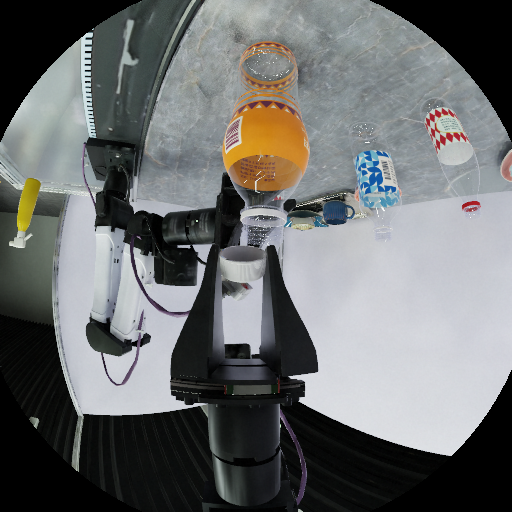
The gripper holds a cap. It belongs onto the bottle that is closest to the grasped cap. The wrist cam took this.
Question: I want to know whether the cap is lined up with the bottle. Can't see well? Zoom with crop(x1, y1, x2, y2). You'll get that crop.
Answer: crop(170, 220, 290, 340)
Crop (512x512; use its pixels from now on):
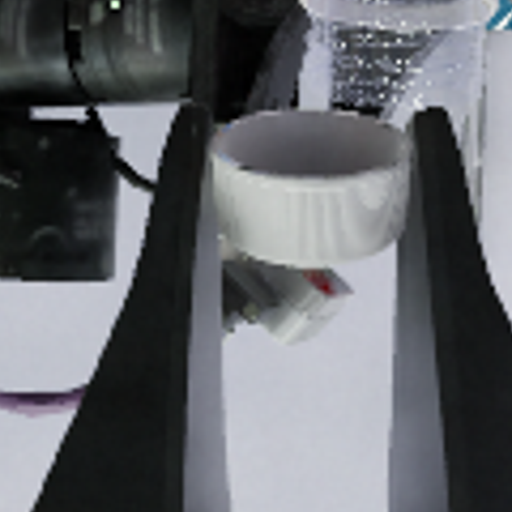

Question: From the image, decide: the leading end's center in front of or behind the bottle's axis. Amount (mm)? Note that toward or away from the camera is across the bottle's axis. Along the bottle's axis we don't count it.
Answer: Unclear from this view: probably between 6 mm in front and 10 mm behind. I'd look again from closer, or from another side.

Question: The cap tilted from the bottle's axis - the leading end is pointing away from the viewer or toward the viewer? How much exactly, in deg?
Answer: toward, 27°

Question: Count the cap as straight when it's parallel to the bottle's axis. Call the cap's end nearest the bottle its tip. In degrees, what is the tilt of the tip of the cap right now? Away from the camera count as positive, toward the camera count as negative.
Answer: -27°
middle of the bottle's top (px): (396, 96)
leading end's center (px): (311, 140)
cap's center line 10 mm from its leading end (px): (311, 201)
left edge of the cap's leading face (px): (212, 136)
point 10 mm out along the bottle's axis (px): (393, 163)
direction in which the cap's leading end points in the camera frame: [0.04, -0.93, -0.37]
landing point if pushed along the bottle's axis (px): (314, 94)
